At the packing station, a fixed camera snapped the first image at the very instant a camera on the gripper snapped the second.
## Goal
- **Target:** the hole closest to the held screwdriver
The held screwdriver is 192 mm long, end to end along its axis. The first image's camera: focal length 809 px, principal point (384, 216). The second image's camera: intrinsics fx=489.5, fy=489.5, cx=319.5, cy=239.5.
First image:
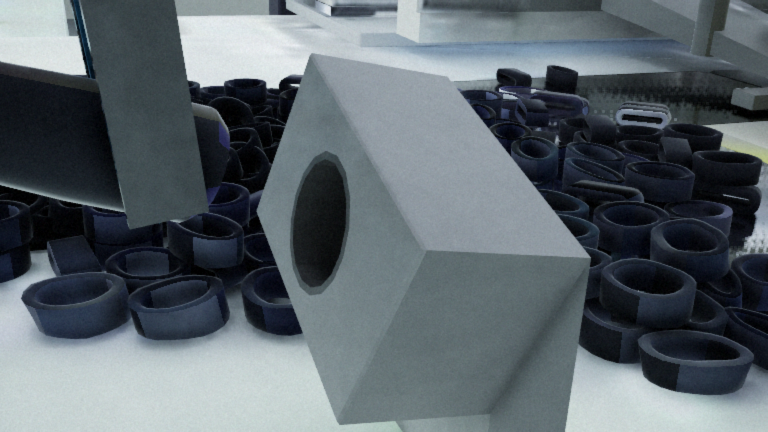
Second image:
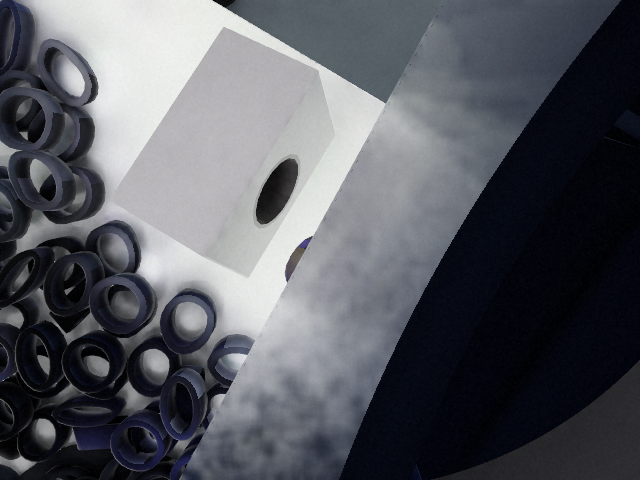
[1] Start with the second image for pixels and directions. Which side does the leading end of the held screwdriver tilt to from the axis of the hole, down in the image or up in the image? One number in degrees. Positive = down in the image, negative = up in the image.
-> -1.8

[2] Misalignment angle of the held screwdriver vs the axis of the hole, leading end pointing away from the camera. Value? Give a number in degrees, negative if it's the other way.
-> +7.0

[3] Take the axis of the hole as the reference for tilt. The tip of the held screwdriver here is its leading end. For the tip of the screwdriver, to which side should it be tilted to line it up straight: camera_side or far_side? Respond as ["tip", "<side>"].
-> ["tip", "camera_side"]

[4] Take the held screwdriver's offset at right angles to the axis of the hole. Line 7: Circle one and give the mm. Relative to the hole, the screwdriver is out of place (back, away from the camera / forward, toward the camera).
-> Forward, toward the camera, 3 mm

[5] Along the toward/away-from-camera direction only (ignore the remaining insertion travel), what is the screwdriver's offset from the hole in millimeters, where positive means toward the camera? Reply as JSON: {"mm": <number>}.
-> {"mm": 3}
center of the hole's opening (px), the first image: (317, 223)
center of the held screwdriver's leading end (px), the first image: (213, 167)
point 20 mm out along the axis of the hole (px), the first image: (236, 218)
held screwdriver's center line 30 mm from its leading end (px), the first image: (83, 138)
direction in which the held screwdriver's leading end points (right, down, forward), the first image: [0.84, 0.18, 0.52]
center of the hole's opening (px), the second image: (277, 192)
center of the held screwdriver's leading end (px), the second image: (301, 258)
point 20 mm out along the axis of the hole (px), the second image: (321, 216)
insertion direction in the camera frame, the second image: [-0.85, -0.47, 0.24]
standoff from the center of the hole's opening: 22 mm
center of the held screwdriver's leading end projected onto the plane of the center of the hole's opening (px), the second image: (253, 230)
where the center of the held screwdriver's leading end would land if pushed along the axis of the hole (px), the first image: (298, 175)

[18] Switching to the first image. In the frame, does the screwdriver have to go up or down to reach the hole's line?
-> It has to go down in the frame.

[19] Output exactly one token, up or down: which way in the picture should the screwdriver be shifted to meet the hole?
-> down
